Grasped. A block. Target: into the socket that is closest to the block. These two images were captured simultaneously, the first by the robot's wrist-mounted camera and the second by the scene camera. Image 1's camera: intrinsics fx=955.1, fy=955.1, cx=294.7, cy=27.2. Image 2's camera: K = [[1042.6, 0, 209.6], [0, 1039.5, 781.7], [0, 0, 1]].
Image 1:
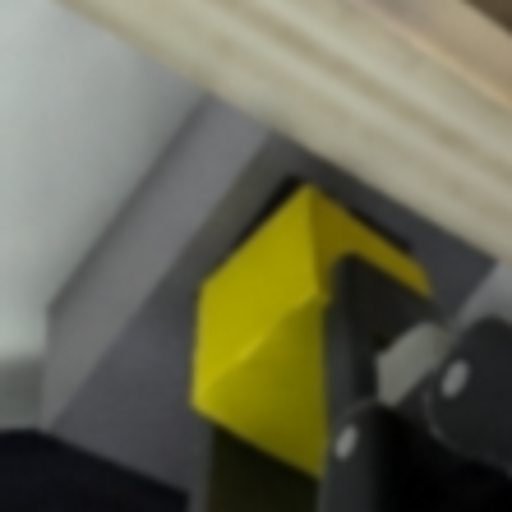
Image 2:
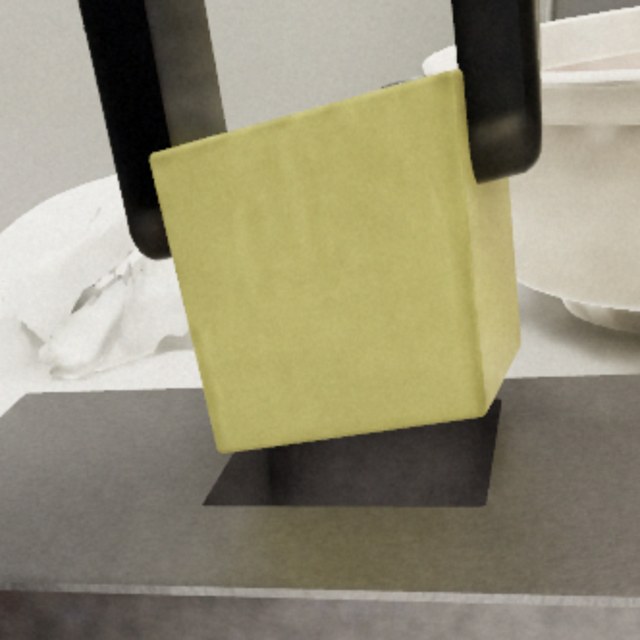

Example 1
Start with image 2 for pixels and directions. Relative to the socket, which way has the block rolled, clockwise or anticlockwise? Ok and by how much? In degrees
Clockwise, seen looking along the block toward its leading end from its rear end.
clockwise, 4°
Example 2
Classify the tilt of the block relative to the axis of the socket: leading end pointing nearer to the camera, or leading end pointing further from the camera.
nearer
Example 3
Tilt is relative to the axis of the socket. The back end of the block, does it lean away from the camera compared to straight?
Yes
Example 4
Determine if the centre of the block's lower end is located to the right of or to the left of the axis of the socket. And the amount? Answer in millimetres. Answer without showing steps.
right, 2 mm
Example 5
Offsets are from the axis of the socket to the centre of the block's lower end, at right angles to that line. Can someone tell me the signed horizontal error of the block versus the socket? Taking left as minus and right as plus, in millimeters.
+2 mm
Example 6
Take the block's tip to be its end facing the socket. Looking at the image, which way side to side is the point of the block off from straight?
Right
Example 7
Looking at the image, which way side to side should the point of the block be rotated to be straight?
Left
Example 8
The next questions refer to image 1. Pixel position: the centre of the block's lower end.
[312, 278]
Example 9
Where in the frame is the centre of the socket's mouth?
[305, 271]
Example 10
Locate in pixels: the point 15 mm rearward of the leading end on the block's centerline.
[317, 332]
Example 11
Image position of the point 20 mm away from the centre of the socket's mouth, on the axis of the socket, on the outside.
[329, 335]
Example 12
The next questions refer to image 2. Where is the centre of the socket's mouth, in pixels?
[360, 449]
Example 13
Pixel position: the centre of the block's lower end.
[375, 399]
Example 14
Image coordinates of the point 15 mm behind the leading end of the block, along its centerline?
[355, 261]
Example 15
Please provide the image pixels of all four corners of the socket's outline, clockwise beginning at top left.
[262, 404], [502, 398], [485, 506], [200, 506]
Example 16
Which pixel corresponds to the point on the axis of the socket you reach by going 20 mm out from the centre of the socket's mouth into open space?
[354, 271]
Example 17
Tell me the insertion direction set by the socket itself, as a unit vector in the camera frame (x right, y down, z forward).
[0.12, 0.77, 0.63]
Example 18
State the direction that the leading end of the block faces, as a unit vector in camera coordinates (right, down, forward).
[0.23, 0.83, 0.50]
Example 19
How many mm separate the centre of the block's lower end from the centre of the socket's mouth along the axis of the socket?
6 mm
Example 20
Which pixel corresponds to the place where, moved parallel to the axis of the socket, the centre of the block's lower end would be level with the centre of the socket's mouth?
[376, 445]
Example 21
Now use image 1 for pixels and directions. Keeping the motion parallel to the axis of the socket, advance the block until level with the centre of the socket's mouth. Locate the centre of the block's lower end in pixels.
[306, 261]
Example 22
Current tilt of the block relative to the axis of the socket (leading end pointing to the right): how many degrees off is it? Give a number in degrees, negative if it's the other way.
10
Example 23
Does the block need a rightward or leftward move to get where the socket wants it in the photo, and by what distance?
Leftward, 1 mm
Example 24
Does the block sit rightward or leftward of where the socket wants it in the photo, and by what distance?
Rightward, 1 mm
